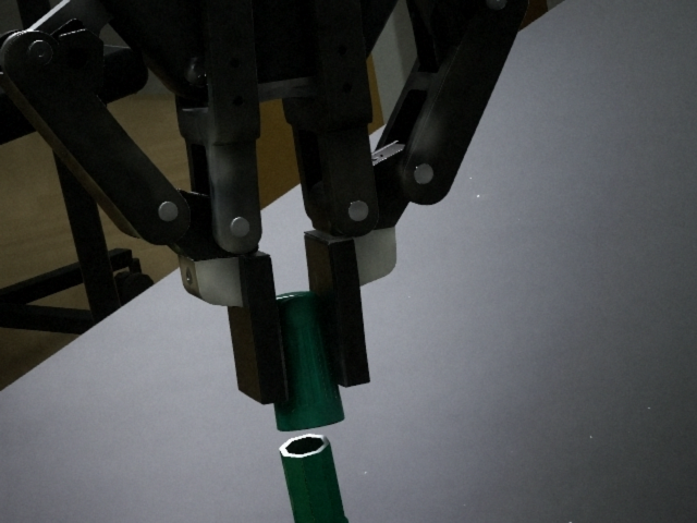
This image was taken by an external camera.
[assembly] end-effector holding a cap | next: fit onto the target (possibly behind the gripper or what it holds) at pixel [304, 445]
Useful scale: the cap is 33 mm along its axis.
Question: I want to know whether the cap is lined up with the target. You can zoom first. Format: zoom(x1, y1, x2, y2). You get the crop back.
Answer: zoom(180, 200, 450, 470)
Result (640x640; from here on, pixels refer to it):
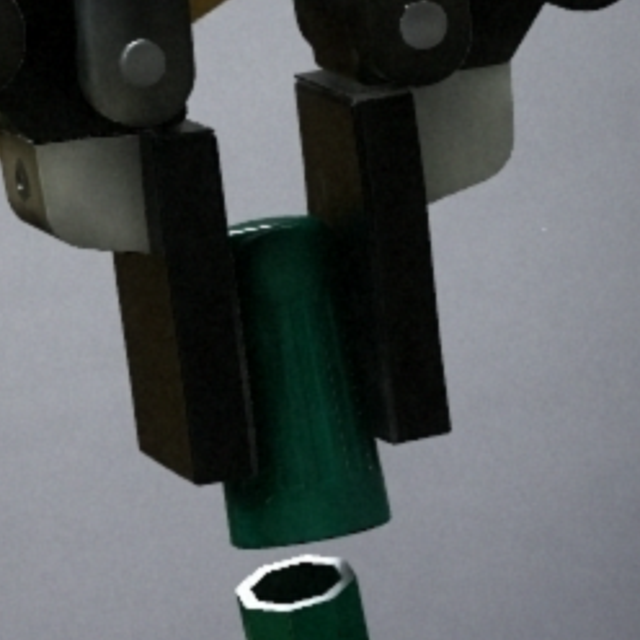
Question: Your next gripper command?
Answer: Tilt the cap's upper end 2° left and 17° to the near side, pivoting on its leading end. Move the cap 0.26 cm left. Then push it straight on.
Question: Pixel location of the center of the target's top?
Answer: [295, 583]
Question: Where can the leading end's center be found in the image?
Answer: [310, 533]
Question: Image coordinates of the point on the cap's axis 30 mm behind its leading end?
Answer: [264, 251]
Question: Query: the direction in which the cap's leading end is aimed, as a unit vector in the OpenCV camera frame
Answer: [0.16, 0.99, 0.04]
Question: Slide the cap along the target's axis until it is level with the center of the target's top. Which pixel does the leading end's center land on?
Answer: [319, 576]
